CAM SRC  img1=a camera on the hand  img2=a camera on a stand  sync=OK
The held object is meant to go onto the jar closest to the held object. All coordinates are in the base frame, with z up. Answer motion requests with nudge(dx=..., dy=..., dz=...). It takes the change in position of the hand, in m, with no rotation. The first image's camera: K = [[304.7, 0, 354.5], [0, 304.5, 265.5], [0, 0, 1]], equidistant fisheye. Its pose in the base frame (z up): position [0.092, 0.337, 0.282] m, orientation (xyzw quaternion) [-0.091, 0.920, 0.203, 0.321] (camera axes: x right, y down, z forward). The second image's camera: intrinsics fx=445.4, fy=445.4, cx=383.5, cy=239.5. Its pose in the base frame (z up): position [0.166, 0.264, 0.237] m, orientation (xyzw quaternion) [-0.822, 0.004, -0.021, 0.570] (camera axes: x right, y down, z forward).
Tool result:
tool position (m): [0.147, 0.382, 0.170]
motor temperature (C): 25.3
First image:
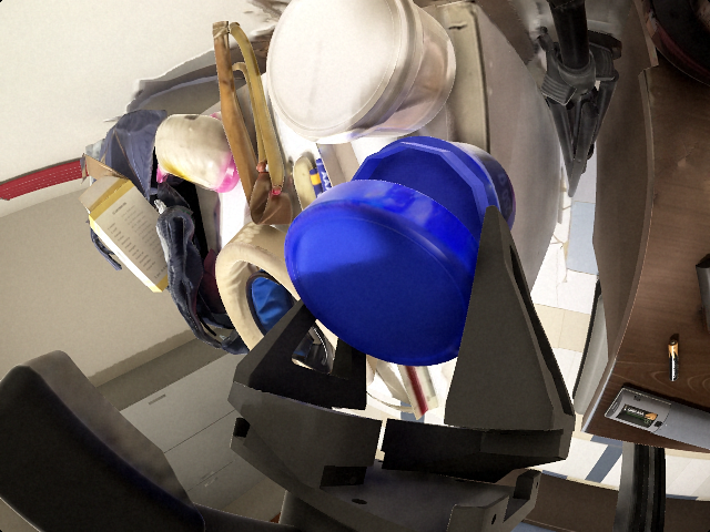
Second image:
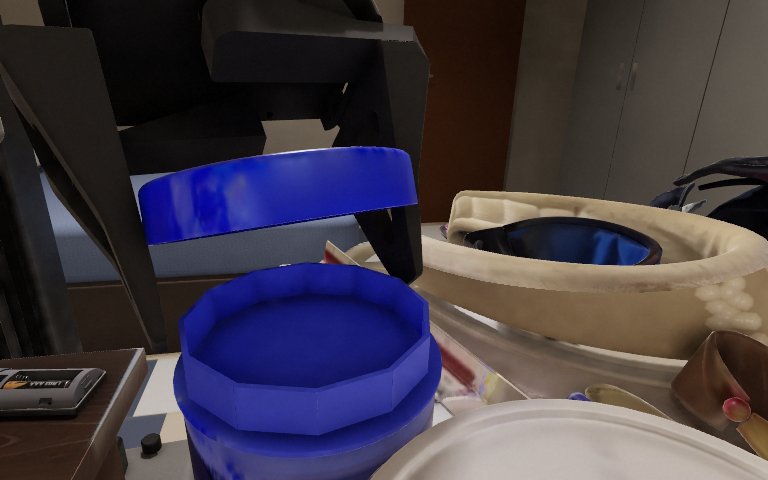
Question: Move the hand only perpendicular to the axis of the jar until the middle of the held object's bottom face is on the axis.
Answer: nudge(dx=0.006, dy=-0.012, dz=0.000)
